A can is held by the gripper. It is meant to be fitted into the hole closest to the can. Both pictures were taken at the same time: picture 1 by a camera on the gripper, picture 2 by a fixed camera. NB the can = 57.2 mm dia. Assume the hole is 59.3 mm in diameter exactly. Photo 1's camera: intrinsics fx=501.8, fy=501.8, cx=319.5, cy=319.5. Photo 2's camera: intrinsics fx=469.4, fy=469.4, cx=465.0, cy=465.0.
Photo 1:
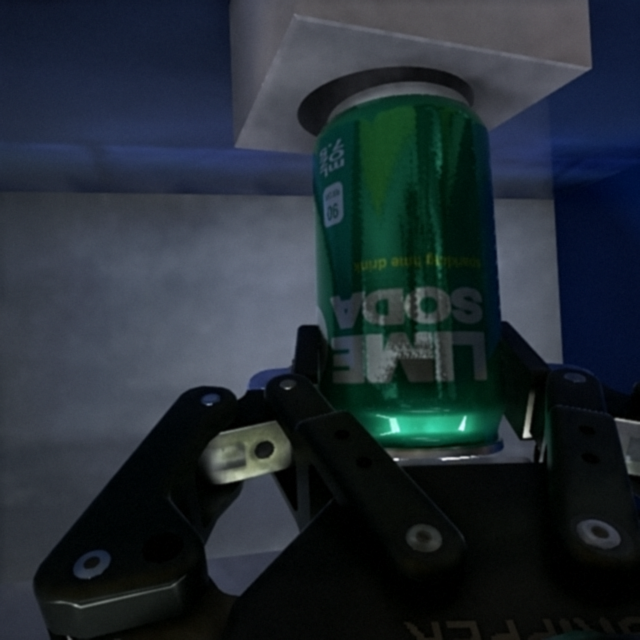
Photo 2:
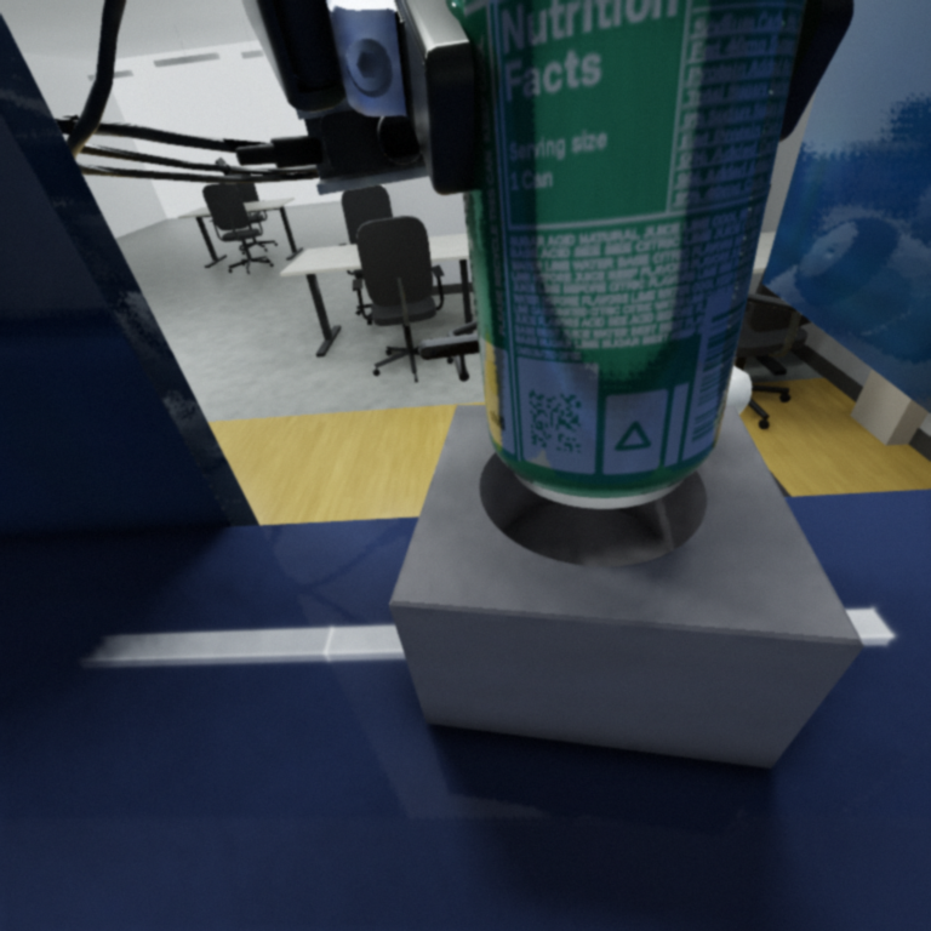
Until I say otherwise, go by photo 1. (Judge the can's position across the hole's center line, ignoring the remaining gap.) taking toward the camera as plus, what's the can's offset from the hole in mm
+3.5 mm
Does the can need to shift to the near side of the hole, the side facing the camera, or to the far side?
far
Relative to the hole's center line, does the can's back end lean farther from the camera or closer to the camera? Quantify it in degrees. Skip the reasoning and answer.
closer, 5°
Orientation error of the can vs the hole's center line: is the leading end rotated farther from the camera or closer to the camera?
farther
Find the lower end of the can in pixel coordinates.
[397, 121]
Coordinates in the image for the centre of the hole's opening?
[383, 112]
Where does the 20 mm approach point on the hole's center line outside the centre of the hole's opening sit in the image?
[386, 170]
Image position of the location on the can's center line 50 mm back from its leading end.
[403, 268]
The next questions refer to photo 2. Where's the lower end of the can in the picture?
[595, 456]
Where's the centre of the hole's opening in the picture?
[587, 481]
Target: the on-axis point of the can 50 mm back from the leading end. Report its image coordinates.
[602, 262]
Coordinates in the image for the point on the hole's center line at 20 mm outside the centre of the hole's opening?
[592, 419]
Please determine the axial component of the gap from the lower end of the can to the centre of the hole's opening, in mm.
4.9 mm
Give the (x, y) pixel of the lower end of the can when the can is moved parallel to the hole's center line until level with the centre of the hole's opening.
[594, 470]
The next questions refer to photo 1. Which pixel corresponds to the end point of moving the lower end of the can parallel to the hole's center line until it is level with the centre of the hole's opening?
[396, 107]
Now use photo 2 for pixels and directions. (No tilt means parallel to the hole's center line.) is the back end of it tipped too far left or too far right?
left
